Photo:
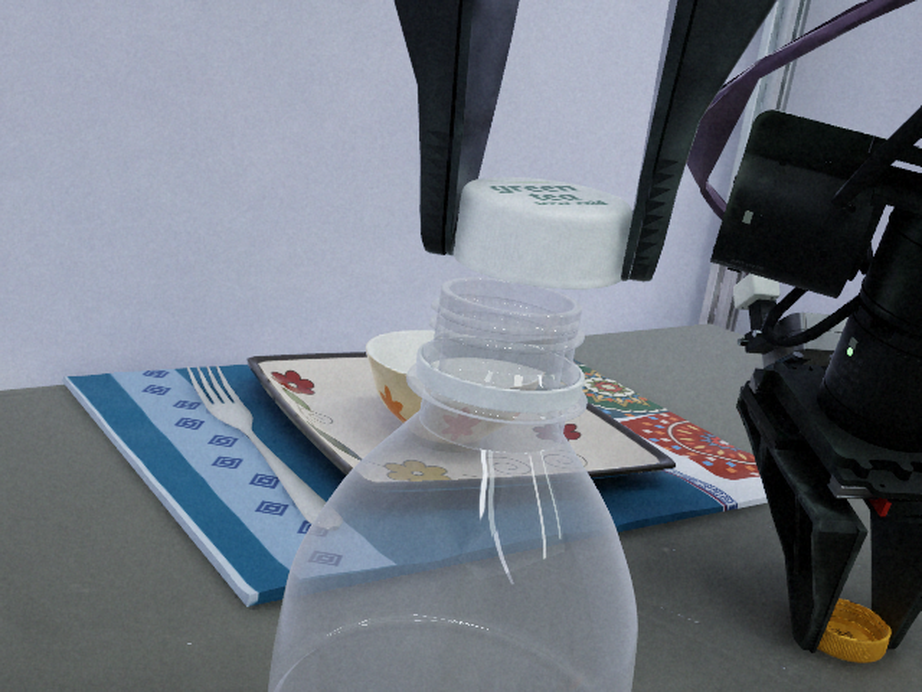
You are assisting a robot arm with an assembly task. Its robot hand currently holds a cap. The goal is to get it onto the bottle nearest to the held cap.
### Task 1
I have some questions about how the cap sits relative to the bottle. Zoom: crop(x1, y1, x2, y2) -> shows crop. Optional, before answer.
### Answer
crop(370, 100, 730, 460)
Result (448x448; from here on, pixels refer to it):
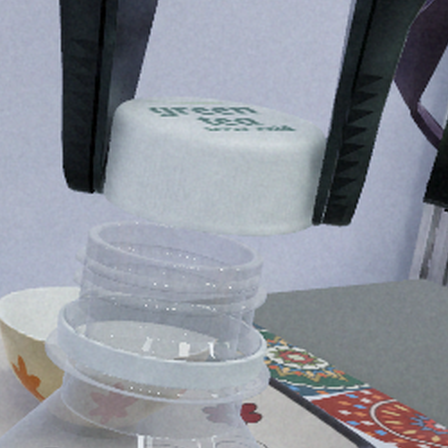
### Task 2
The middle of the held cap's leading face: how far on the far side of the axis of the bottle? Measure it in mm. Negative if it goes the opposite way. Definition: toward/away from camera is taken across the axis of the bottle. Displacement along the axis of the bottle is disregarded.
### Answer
5
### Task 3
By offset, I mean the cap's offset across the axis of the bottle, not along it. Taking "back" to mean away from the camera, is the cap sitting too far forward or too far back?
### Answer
too far back
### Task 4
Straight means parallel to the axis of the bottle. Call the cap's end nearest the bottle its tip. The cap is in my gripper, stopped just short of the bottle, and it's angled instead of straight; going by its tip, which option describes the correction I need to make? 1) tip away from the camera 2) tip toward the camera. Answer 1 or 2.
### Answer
2
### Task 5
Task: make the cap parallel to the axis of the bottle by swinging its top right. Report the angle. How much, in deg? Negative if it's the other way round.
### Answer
1.3
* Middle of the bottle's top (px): (176, 243)
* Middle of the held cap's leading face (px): (208, 203)
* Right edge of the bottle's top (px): (265, 257)
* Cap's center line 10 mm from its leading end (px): (218, 134)
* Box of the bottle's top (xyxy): [88, 220, 263, 269]
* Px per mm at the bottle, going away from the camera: 1.6
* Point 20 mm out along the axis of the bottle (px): (199, 100)
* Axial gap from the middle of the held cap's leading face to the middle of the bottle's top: 5 mm
